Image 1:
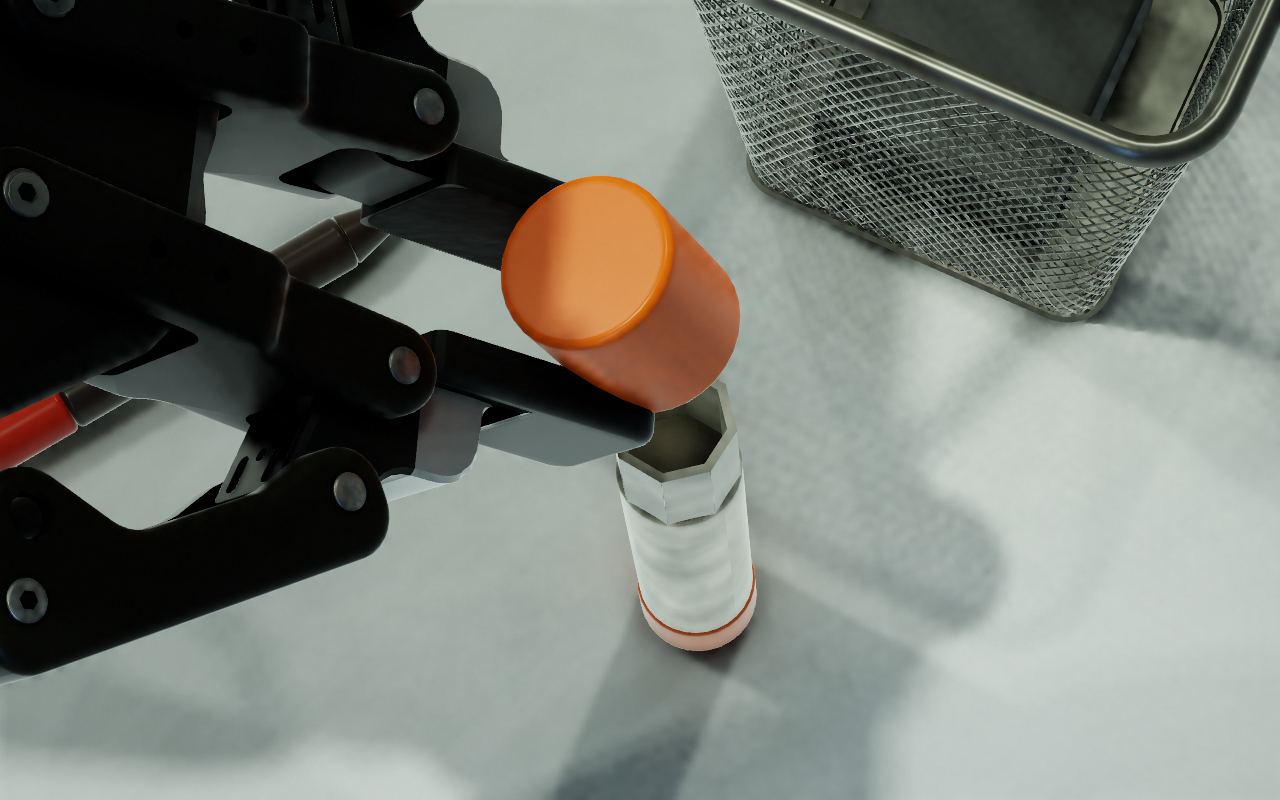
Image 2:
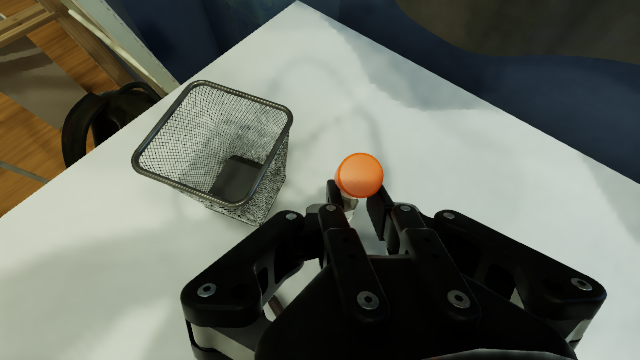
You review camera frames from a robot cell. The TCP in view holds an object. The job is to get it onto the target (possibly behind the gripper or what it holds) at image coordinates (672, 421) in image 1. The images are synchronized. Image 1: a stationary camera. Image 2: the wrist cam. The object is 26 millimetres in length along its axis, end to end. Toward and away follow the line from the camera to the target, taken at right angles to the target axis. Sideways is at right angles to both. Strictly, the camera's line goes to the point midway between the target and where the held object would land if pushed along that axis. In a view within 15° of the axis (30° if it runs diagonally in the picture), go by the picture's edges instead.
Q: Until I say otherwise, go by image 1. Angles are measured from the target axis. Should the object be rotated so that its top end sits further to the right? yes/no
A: yes
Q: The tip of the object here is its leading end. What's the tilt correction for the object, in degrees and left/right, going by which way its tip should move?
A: 19° left
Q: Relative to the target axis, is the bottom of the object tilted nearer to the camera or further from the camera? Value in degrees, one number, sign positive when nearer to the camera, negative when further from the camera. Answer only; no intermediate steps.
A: +4
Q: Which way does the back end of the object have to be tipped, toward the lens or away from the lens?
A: Toward the lens
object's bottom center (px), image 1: (659, 331)
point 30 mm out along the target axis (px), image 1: (663, 350)
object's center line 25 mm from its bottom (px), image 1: (587, 263)
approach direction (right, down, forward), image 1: [0.05, 0.33, 0.94]
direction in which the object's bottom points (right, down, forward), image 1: [0.38, 0.33, 0.87]
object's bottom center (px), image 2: (353, 179)
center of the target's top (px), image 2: (346, 199)
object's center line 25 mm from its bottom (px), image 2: (360, 175)
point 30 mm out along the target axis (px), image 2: (351, 184)
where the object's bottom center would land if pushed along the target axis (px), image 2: (346, 200)
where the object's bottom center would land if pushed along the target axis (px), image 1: (670, 422)
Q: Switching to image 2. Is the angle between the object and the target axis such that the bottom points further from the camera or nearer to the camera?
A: further
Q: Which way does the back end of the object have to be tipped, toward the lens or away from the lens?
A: Away from the lens
